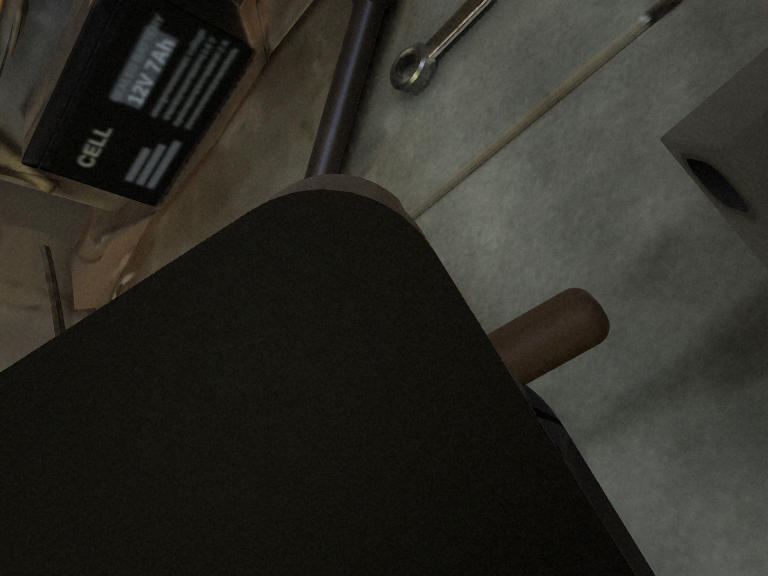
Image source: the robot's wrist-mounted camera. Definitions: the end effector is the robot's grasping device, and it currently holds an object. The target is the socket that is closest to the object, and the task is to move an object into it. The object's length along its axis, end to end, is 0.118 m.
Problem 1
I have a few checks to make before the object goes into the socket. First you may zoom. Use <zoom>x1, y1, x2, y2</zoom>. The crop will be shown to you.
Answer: <zoom>418, 100, 768, 450</zoom>
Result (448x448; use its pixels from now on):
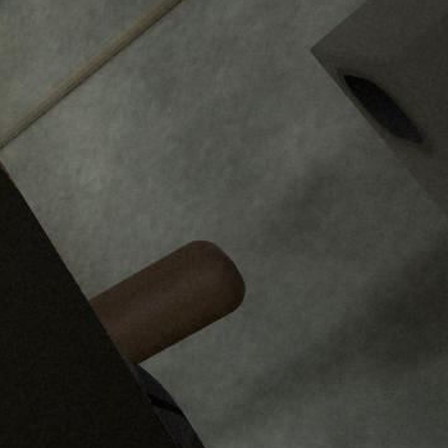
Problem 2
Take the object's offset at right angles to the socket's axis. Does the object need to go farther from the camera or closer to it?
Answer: Closer to the camera, by 1.8 mm.
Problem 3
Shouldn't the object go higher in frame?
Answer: Yes
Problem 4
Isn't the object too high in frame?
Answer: No
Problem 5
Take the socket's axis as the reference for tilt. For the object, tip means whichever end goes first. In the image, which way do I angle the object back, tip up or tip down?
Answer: Tip up
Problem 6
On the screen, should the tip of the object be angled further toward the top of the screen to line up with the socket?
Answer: Yes
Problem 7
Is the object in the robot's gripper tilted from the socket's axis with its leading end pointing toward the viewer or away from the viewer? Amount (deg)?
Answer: away, 5°
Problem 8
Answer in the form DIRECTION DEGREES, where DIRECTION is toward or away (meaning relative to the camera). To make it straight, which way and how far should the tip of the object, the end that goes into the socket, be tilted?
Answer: toward 5
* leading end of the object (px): (232, 263)
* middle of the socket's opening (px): (382, 108)
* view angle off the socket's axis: 78°
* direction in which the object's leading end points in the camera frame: [0.84, -0.51, -0.17]
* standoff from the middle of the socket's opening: 29.4 mm
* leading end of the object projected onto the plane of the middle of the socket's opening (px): (399, 130)
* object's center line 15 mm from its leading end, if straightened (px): (154, 327)
